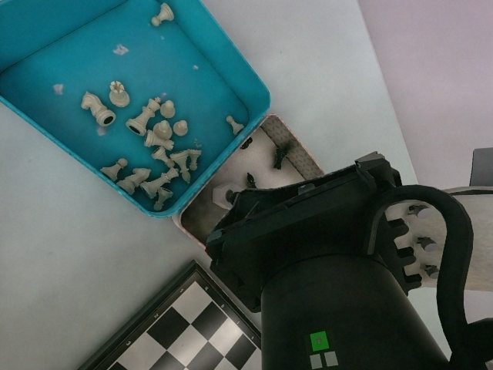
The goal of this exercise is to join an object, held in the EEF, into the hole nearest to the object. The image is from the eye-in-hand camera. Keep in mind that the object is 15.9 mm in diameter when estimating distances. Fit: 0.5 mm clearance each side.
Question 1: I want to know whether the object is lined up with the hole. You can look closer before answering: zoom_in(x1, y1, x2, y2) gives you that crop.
zoom_in(190, 160, 290, 260)
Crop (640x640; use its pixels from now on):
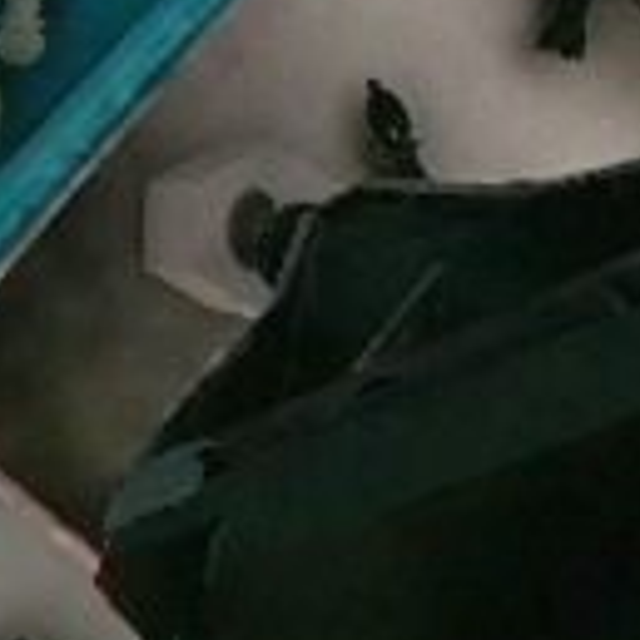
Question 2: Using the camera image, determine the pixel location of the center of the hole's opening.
(270, 228)
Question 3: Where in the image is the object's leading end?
(297, 250)
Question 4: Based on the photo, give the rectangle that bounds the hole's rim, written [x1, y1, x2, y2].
[226, 181, 313, 276]
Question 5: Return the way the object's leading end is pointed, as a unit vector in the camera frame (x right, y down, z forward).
[-0.50, 0.04, 0.86]
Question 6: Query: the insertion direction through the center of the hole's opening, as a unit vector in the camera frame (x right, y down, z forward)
[-0.45, 0.03, 0.89]
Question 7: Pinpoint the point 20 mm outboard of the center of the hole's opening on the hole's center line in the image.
(317, 230)
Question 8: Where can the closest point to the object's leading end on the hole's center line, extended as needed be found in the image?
(324, 231)
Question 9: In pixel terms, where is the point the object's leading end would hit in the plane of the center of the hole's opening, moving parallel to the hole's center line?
(245, 246)
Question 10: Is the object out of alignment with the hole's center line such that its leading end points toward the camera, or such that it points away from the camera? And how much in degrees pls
Unclear from this view: probably between 20 degrees toward and 14 degrees away. I'd look again from closer, or from another side.
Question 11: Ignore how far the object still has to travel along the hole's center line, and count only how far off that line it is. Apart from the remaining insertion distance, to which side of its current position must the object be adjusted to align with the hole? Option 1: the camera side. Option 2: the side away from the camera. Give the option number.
2
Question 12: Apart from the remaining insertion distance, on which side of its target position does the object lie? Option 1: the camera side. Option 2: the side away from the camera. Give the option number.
1
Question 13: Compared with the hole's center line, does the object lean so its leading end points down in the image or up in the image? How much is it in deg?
Hard to tell from this view: somewhere between 27 degrees up and 7 degrees down. I'd look again from closer, or from another side.
